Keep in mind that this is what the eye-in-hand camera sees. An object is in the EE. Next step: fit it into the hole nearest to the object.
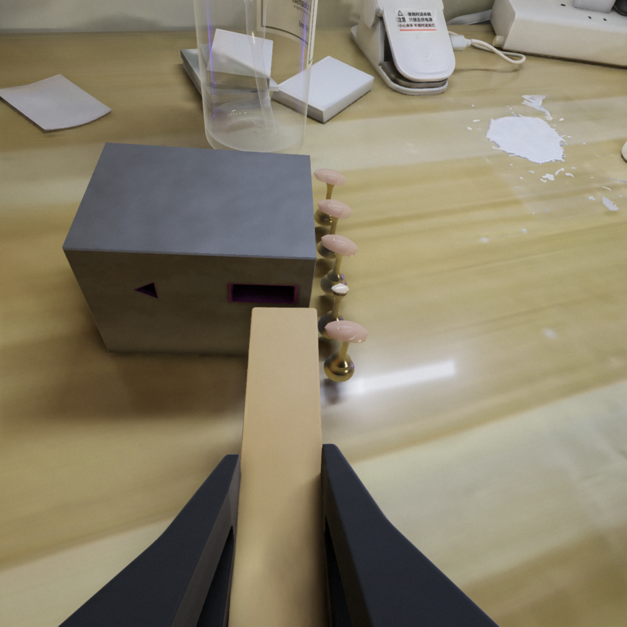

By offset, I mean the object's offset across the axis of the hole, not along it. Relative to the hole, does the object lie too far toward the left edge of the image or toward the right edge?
It lies too far toward the right edge.

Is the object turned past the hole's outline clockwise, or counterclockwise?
counterclockwise

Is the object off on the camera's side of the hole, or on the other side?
the camera's side

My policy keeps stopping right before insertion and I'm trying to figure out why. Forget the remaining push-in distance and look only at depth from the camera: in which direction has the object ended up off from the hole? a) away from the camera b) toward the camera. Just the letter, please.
b
